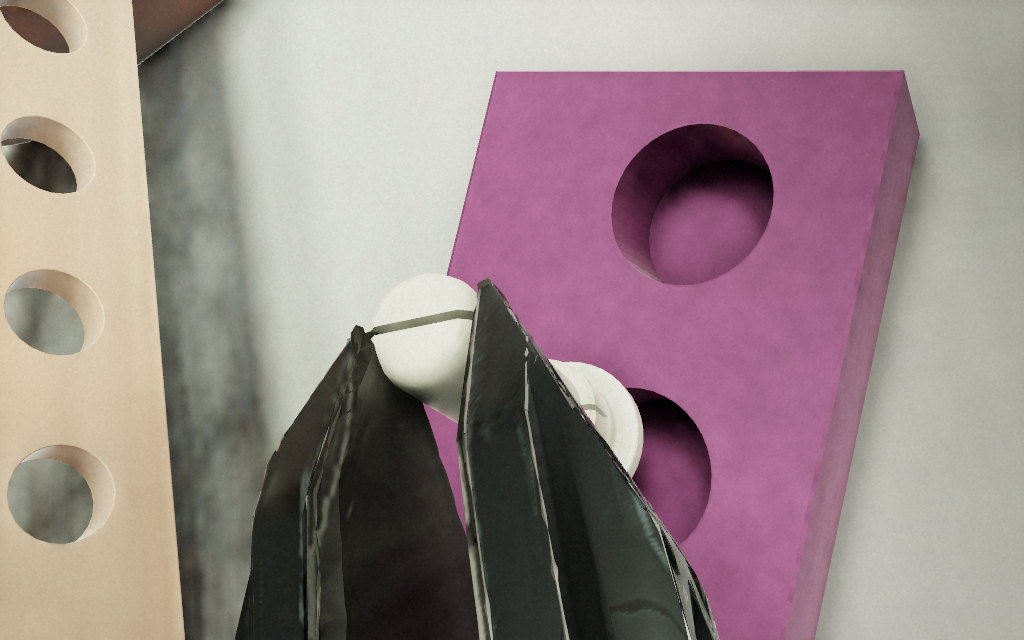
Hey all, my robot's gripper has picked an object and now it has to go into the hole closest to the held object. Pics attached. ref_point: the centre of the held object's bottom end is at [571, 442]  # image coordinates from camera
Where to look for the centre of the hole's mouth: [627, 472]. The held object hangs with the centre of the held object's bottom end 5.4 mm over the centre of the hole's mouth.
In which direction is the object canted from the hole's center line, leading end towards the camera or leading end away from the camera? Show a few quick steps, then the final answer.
Leading end at [571, 442]
50 mm back along its center line: [446, 346]
If it were straight, that would be at [400, 423]
The difference has a component of 32.1 px towards the camera
At about 6.11 px/mm, that's 32.1 / 6.11 = 5.3 mm
Its tail end leans asin(5.3 / 50) = 6° that way, so its leading end points away from the camera
=> away
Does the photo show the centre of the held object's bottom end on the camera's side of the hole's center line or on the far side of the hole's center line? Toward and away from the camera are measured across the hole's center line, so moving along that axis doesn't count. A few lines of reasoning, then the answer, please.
Leading end at [571, 442], hole at [627, 472]
Gap along the axis ≈ 5.4 mm
Pushed straight in, it lands at [584, 443]
Its miss has a component of 44.5 px away from the camera
Scale that way ≈ 4.97 px/mm
Offset = 44.5 / 4.97 = 9.0 mm
=> far side
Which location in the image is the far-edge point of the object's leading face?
[504, 435]
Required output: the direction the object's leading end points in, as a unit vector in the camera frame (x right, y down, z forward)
[0.39, 0.38, 0.84]
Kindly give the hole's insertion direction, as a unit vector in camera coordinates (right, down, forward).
[0.51, 0.17, 0.84]
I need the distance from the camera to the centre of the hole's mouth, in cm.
15.3 cm
